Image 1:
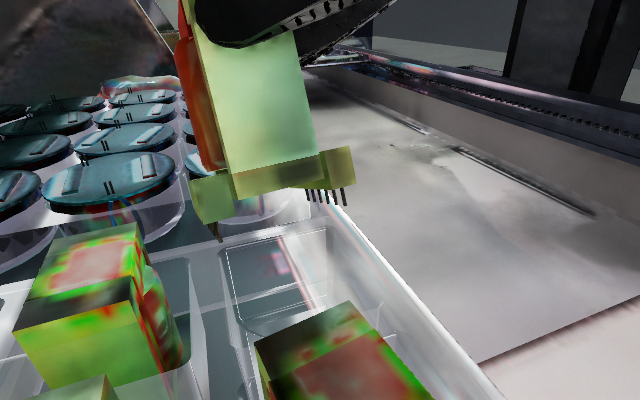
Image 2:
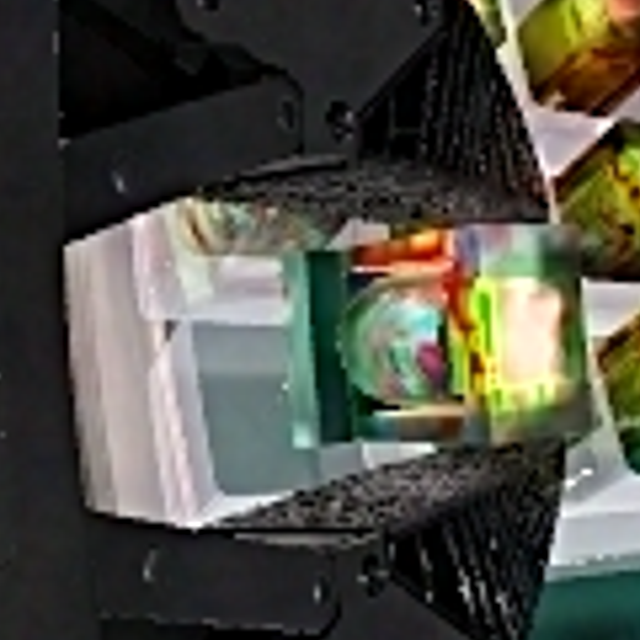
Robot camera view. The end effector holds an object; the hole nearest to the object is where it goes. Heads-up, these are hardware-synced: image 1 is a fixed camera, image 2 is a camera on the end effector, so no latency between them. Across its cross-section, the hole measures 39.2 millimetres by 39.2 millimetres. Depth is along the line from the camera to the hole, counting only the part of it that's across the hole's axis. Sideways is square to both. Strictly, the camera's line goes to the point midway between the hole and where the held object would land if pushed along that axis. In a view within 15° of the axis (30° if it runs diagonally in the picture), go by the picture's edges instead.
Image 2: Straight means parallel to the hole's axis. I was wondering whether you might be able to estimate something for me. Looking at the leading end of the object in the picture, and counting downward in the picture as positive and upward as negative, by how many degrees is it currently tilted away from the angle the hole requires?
-20°
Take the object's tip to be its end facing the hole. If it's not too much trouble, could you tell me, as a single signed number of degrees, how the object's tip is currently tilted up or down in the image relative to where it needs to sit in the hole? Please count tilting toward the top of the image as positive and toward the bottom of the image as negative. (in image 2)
+20°
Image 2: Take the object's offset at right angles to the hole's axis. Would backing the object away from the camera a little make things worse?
Yes
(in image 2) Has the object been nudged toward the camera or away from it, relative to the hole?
Away from it
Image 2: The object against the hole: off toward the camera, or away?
away
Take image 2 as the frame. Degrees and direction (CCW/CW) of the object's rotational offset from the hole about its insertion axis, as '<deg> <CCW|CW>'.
7 CCW
